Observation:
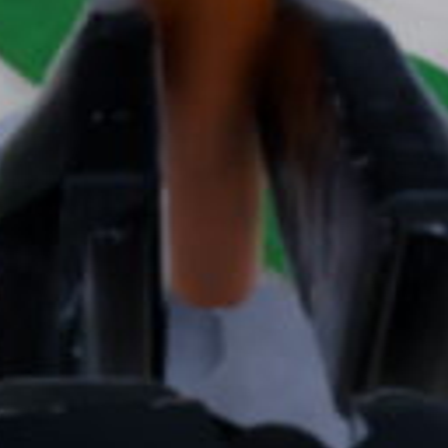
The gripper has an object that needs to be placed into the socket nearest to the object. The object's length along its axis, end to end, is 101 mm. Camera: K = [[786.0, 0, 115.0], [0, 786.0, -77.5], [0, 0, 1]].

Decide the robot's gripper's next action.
Swing the object's tail end 6° right and 2° away from the camera, pivoting on its lower end. Shift the object 0.0048 m left. Then slide it straight in.
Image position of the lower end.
(210, 267)
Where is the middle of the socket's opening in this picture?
(170, 333)
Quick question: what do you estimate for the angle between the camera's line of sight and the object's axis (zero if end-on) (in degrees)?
40°
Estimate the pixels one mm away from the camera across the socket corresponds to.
5.3
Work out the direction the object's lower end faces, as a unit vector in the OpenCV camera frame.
[0.05, 0.89, 0.45]
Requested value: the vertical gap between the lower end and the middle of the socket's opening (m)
0.0165 m
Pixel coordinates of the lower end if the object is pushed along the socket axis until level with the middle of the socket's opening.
(199, 337)
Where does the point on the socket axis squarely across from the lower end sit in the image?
(179, 263)
